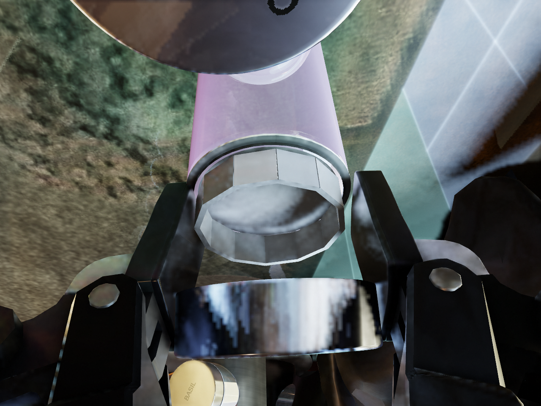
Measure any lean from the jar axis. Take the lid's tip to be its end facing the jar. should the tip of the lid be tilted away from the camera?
yes
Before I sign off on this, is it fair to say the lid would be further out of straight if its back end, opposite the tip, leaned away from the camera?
Yes
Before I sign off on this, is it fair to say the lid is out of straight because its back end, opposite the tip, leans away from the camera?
Yes
